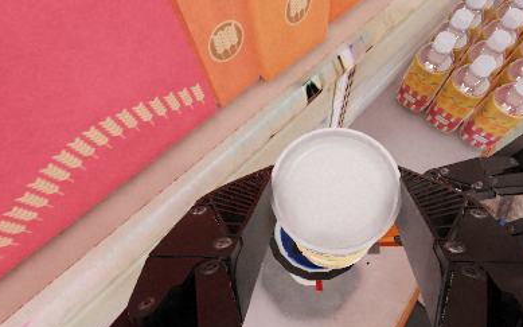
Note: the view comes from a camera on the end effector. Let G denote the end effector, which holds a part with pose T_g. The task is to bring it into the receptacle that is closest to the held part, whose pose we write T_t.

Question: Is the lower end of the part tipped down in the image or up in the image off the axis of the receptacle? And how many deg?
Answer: up, 1°

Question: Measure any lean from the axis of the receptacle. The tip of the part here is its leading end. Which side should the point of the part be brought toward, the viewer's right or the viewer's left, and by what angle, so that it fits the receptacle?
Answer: The viewer's left, 5°

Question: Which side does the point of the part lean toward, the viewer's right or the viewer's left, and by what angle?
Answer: The viewer's right, 5°

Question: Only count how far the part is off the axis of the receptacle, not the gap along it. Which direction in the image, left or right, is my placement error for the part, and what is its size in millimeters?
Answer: Right, 11.6 mm

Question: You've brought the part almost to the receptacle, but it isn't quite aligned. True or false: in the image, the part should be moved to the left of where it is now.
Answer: True

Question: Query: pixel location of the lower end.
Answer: (333, 226)

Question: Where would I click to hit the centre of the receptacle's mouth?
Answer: (317, 225)

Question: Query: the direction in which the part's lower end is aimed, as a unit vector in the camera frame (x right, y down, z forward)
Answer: [0.02, 0.41, 0.91]

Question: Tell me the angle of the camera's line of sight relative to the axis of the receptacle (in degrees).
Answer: 13°

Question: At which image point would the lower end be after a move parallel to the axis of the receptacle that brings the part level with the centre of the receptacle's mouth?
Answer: (332, 227)
